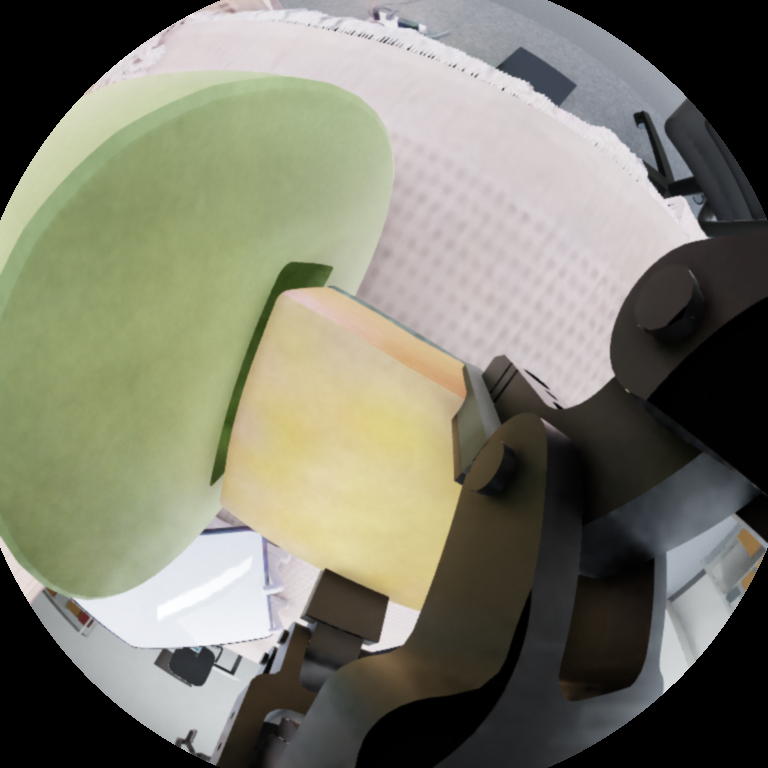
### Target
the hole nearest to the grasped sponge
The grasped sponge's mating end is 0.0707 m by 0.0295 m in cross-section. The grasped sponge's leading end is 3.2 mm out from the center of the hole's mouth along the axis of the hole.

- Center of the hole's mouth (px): [260, 383]
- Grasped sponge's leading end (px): [261, 403]
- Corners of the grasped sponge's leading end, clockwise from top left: [273, 286], [332, 283], [260, 457], [214, 504]
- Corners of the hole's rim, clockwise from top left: [284, 260], [335, 265], [253, 442], [208, 490]
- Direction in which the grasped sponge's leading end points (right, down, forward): [-0.86, -0.52, 0.00]
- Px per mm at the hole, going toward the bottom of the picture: 3.6
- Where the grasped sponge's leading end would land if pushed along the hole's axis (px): [252, 396]
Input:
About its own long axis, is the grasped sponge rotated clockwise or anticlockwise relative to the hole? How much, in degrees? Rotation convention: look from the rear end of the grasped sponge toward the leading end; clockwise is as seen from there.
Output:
Anticlockwise, 1°
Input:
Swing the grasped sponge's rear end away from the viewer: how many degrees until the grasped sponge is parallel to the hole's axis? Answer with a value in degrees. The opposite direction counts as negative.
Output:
4
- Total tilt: 4°
